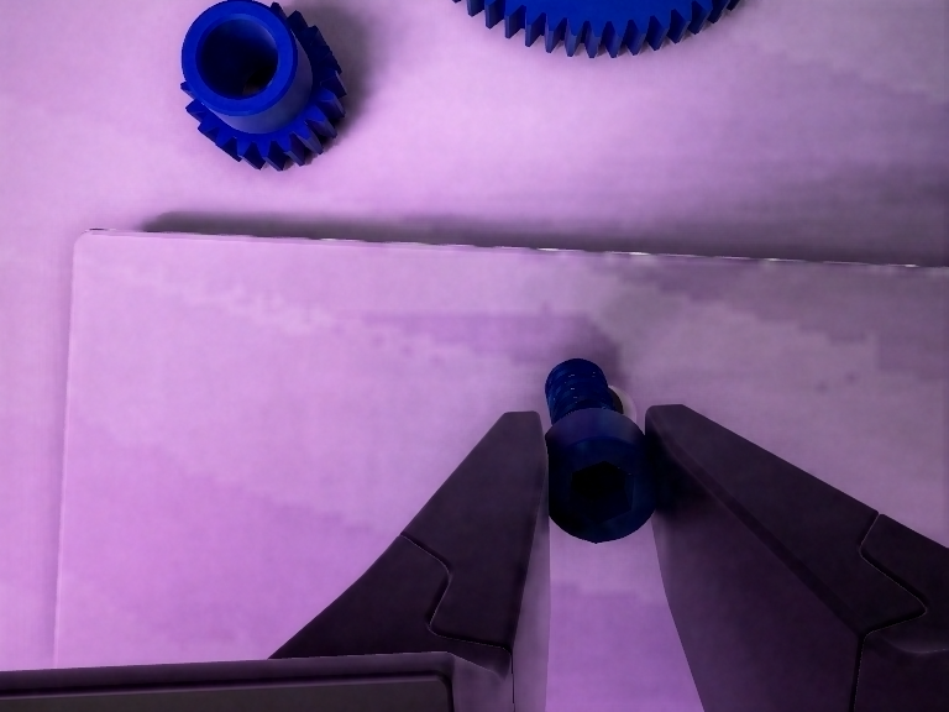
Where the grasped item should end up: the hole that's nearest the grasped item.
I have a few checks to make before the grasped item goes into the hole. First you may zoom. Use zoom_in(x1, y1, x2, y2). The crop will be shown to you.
zoom_in(470, 250, 710, 490)
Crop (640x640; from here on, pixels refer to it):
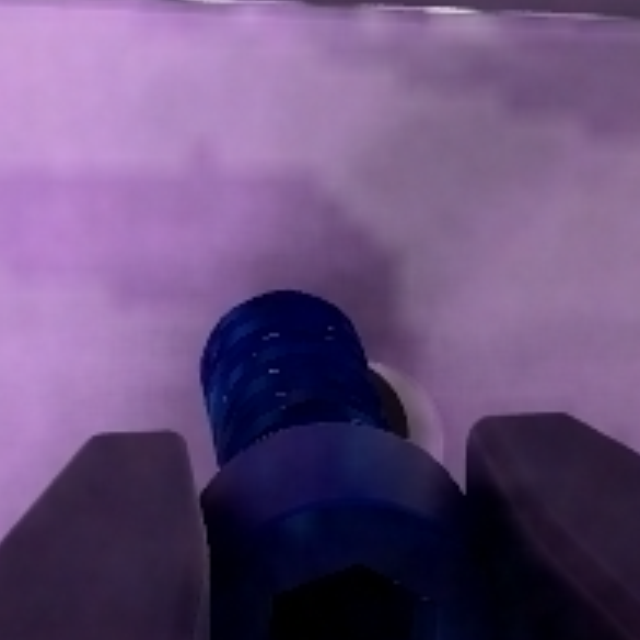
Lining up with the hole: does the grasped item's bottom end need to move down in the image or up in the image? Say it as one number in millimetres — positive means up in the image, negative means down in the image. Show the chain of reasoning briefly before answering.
Leading end at (280, 362), hole at (353, 450)
Gap along the axis ≈ 3.3 mm
Pushed straight in, it lands at (276, 360)
Its miss has a component of 89.7 px up in the image
Scale that way ≈ 19.52 px/mm
Offset = 89.7 / 19.52 = 4.6 mm
Answer: -4.6
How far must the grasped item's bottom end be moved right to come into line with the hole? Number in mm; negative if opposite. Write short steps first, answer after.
Leading end at (280, 362), hole at (353, 450)
Gap along the axis ≈ 3.3 mm
Pushed straight in, it lands at (276, 360)
Its miss has a component of 76.9 px left
Scale that way ≈ 19.49 px/mm
Offset = 76.9 / 19.49 = 3.9 mm
Answer: 3.9
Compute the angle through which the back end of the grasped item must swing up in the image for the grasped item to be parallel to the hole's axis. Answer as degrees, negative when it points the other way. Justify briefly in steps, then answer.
Leading end at (280, 362)
20 mm back along its center line: (323, 547)
If it were straight, that would be at (313, 374)
The difference has a component of 174.7 px down in the image
At about 23.47 px/mm, that's 174.7 / 23.47 = 7.4 mm
Its back end leans asin(7.4 / 20) = 22° that way, so its leading end points up in the image
Answer: 22
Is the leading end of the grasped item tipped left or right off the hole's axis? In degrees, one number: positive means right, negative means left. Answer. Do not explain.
-2
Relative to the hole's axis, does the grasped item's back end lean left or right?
Right
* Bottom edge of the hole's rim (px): (353, 538)
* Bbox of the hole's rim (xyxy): [265, 362, 440, 537]
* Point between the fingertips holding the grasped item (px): (303, 540)
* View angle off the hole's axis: 6 degrees
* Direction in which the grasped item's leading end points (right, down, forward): [0.00, -0.37, 0.93]
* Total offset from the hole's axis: 6.1 mm
